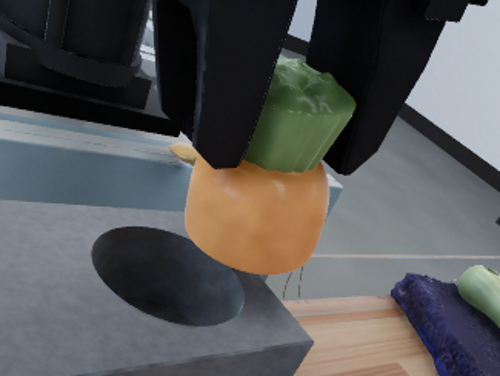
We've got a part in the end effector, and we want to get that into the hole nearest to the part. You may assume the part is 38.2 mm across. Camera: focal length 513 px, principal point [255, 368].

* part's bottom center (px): [249, 235]
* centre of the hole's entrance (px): [171, 272]
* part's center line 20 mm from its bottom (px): [266, 169]
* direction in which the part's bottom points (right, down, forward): [-0.23, 0.66, 0.71]
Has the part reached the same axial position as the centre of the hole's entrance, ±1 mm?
no
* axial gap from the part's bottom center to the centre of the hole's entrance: 14 mm
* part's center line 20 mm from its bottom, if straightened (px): [278, 171]
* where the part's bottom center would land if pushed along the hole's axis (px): [232, 273]
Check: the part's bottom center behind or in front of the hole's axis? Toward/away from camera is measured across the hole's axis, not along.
behind
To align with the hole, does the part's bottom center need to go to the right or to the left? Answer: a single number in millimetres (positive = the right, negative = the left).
-16
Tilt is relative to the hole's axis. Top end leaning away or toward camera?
toward
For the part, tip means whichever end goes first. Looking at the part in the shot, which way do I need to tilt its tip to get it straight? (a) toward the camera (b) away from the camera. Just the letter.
a
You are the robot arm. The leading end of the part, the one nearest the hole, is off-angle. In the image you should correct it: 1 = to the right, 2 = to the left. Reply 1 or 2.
2
